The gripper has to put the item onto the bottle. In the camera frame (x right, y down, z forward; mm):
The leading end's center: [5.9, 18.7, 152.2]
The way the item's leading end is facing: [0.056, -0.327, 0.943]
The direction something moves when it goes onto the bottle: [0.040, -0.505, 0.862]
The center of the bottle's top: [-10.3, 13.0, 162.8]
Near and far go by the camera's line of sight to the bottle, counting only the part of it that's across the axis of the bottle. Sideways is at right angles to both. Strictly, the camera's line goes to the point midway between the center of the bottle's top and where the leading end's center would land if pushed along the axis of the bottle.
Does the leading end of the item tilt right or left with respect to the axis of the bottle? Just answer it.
Right

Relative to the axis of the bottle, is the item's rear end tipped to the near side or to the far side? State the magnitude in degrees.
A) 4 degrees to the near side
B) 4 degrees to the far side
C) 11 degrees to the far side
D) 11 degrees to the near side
D

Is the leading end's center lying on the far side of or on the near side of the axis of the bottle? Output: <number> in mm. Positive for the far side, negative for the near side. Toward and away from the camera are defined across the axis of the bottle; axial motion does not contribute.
-1.7

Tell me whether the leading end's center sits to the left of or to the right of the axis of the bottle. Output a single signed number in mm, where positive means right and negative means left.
16.6
